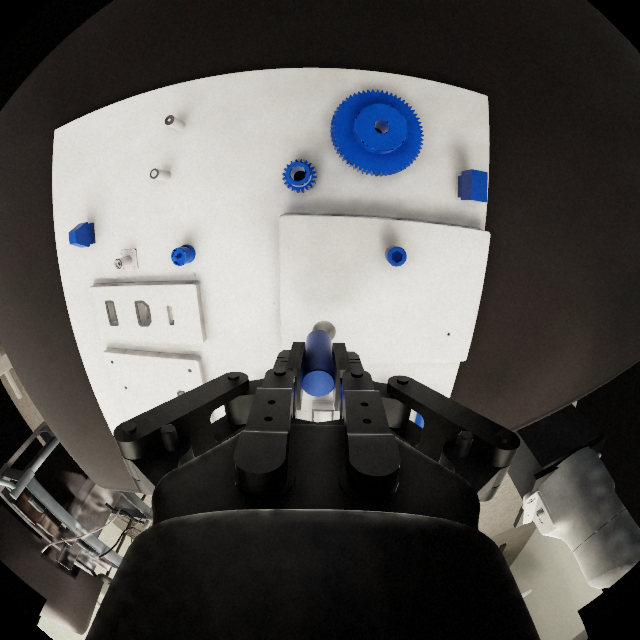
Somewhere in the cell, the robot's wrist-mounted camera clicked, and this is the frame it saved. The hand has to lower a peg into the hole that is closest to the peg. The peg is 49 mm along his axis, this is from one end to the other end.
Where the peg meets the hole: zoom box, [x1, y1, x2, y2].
[270, 240, 410, 380]
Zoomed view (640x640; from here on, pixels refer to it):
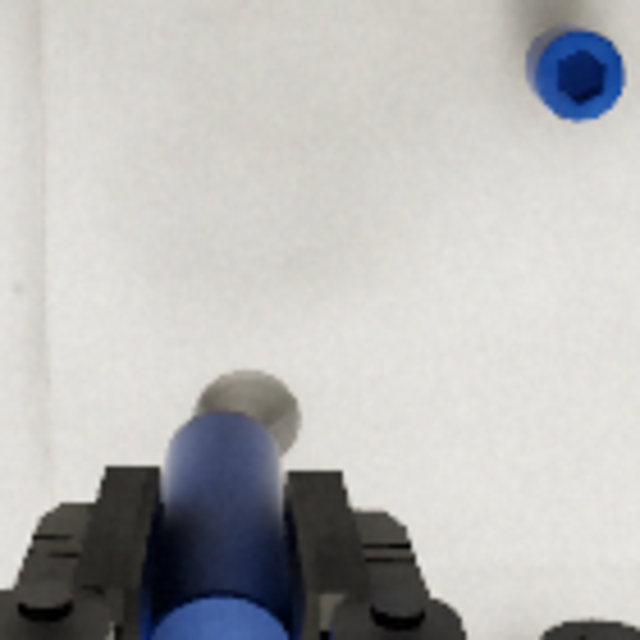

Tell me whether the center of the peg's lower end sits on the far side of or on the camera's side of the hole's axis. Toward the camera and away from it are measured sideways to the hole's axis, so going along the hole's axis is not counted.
camera's side

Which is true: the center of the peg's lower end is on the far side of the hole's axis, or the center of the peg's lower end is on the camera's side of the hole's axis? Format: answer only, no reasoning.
camera's side

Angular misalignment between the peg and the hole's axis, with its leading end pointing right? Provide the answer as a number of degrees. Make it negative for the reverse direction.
0

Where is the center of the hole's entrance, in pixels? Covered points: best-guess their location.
[247, 419]

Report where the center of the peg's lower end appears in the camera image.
[223, 461]

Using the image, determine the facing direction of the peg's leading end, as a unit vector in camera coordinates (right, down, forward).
[0.00, -0.36, 0.93]

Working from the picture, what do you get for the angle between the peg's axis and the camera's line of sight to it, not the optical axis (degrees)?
25
